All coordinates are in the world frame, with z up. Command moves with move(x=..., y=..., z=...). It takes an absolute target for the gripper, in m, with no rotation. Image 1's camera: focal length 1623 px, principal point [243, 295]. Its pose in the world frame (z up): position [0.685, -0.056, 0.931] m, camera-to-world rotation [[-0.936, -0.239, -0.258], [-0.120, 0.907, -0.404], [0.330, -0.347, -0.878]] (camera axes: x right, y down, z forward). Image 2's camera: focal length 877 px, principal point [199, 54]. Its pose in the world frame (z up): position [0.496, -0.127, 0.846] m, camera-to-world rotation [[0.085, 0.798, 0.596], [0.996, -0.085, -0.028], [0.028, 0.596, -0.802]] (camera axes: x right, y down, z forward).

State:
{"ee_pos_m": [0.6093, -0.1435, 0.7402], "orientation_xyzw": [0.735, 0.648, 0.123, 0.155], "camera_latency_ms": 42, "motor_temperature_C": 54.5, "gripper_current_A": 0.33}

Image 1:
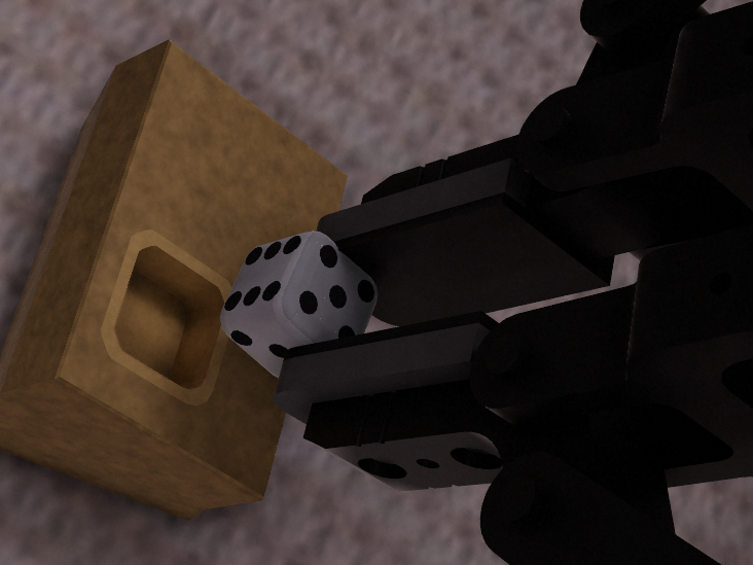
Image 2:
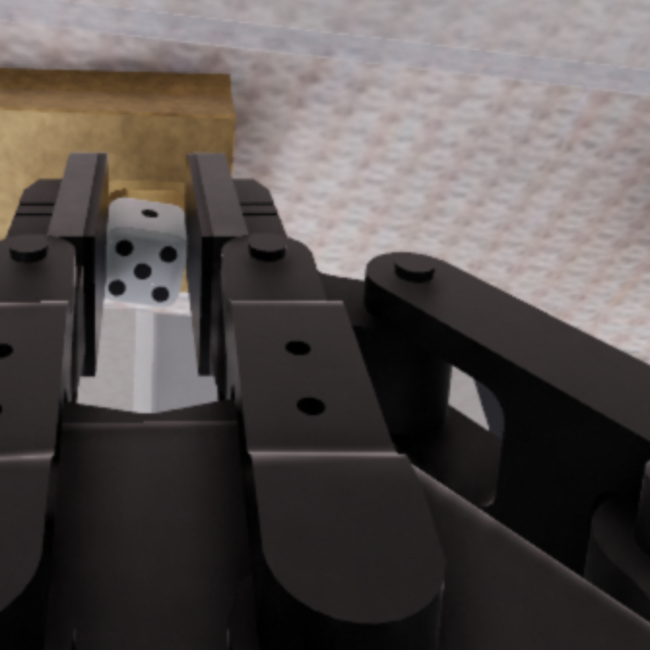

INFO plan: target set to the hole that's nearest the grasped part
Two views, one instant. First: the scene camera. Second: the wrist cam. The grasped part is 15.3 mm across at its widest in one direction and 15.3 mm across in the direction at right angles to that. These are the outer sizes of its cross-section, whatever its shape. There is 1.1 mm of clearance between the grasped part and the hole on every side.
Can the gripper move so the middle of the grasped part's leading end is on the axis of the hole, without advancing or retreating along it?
move(x=0.6144, y=-0.1438, z=0.7423)
